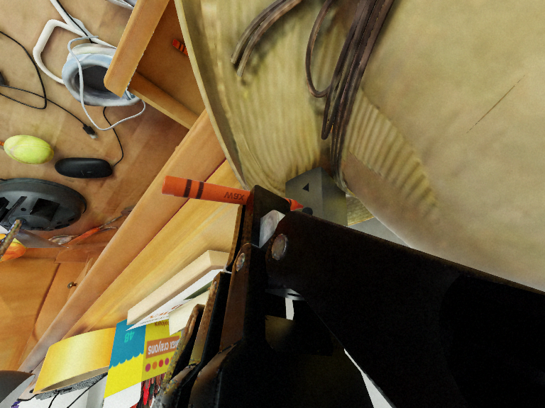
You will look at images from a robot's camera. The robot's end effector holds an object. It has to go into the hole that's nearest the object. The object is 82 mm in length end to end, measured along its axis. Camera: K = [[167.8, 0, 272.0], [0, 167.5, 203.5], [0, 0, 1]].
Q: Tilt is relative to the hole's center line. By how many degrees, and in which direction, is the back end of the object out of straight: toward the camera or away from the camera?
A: 2°, toward the camera

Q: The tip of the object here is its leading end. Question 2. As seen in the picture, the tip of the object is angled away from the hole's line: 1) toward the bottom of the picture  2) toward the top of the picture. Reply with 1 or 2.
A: 2

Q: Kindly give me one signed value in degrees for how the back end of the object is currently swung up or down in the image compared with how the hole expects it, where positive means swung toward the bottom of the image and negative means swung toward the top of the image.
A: +3°

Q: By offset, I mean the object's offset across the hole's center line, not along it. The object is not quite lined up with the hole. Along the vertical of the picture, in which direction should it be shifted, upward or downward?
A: Downward

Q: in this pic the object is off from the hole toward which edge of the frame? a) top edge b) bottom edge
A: a
